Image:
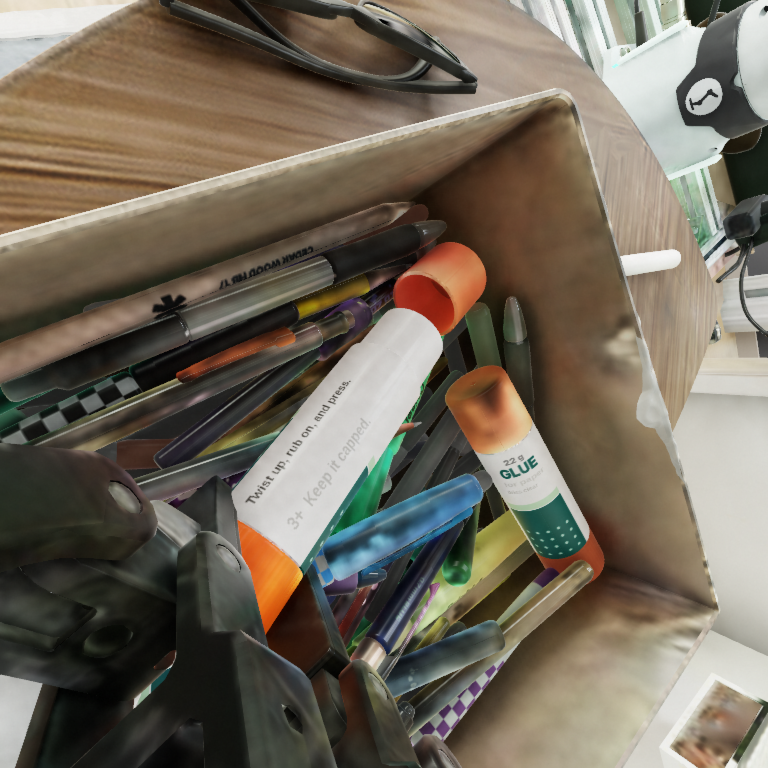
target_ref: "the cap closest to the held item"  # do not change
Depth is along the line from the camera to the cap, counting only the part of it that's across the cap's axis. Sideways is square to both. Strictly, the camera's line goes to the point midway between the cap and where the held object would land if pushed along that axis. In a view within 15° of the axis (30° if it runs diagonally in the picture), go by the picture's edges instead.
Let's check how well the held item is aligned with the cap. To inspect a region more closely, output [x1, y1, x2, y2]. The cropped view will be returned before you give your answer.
[230, 220, 610, 600]
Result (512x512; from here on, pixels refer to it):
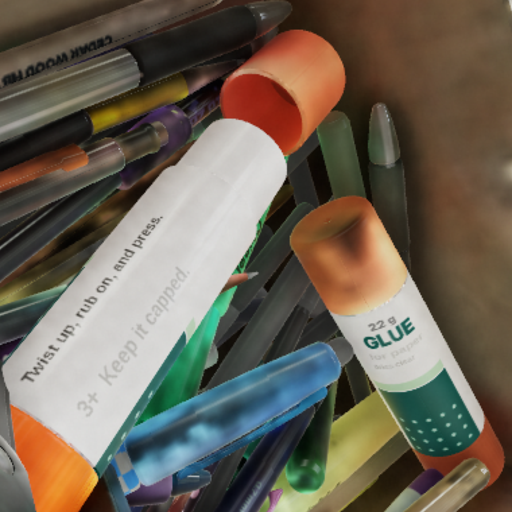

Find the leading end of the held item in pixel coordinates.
[243, 157]

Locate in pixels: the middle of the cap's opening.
[261, 115]

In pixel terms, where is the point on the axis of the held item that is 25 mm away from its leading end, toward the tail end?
[193, 225]

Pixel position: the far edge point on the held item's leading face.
[223, 177]

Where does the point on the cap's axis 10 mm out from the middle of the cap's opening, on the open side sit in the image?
[241, 135]

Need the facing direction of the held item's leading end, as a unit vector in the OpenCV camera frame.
[0.49, -0.68, 0.54]

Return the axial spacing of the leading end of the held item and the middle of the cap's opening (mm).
15

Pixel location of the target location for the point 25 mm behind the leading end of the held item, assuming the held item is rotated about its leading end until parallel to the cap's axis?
[186, 217]

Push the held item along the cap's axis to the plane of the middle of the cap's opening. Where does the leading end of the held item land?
[272, 126]

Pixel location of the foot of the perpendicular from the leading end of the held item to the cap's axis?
[231, 145]

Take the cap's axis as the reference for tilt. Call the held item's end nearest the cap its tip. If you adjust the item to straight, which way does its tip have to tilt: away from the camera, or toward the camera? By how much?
Away from the camera, 2 degrees

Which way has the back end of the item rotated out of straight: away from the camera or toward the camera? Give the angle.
Away from the camera, 2°

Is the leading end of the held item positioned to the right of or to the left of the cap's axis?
right

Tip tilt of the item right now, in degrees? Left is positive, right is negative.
+5°

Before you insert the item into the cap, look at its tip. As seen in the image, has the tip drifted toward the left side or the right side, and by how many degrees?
The left side, 5 degrees

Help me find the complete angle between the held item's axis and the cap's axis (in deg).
6
